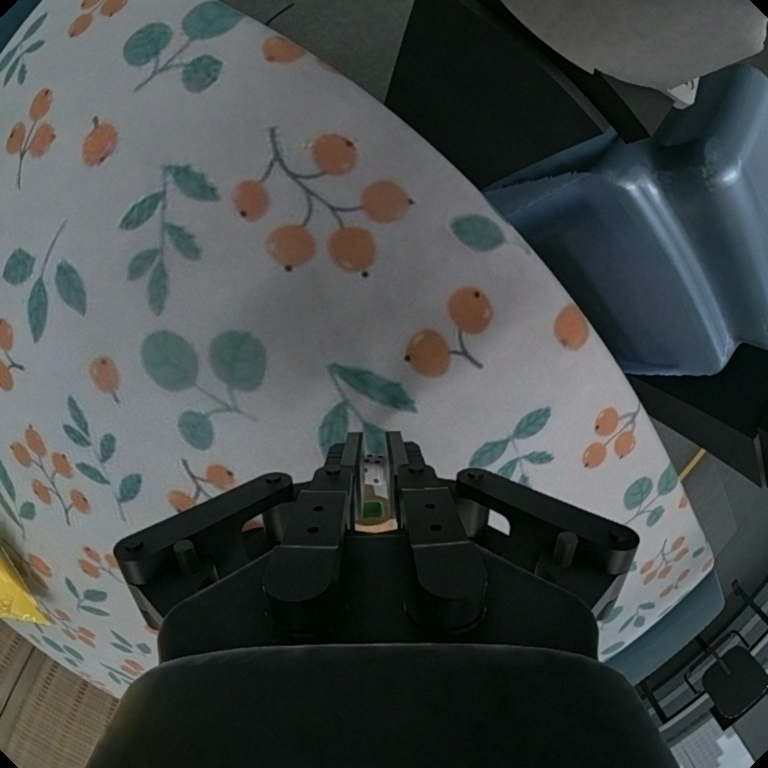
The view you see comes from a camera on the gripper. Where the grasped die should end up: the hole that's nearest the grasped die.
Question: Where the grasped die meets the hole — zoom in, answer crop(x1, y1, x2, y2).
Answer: crop(320, 430, 420, 530)
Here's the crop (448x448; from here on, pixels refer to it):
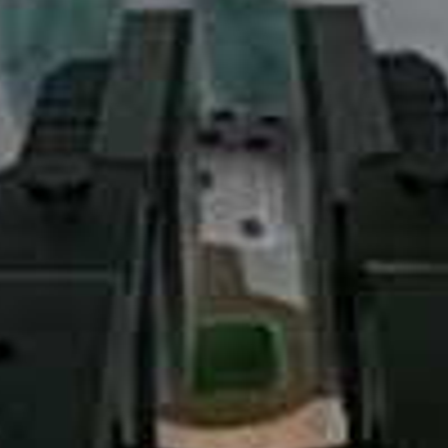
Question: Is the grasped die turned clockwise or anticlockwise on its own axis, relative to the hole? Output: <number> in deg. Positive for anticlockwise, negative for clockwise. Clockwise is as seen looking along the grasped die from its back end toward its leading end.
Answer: -20
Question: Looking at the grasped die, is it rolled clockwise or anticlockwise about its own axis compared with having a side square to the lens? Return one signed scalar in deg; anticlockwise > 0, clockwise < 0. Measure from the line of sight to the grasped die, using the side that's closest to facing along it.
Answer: -17
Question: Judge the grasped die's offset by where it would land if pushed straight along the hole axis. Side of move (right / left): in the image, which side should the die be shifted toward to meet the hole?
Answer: Left
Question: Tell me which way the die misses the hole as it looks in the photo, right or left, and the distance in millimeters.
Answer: Right, 2.7 millimeters
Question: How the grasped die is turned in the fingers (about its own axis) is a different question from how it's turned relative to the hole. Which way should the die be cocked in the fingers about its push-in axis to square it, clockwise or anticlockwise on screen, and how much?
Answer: anticlockwise, 16°
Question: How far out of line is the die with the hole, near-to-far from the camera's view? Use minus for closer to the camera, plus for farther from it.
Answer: +2.1 mm
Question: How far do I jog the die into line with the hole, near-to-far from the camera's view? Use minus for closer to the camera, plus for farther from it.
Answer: -2.1 mm
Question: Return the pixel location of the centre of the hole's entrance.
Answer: (221, 356)
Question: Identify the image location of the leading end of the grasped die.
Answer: (243, 223)
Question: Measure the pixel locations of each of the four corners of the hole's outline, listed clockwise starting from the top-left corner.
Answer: (163, 326), (271, 320), (282, 387), (167, 394)
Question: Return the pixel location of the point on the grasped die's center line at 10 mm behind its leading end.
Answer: (241, 137)
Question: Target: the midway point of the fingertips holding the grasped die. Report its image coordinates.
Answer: (246, 129)
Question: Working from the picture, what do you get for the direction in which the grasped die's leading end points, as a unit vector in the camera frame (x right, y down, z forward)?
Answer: [0.02, 0.96, 0.29]
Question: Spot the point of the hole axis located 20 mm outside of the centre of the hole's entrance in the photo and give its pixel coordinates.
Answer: (215, 196)
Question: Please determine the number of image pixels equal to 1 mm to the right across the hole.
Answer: 9.6
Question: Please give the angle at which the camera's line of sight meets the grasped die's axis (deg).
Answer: 58 deg
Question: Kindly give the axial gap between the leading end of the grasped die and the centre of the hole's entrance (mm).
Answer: 15.3 mm
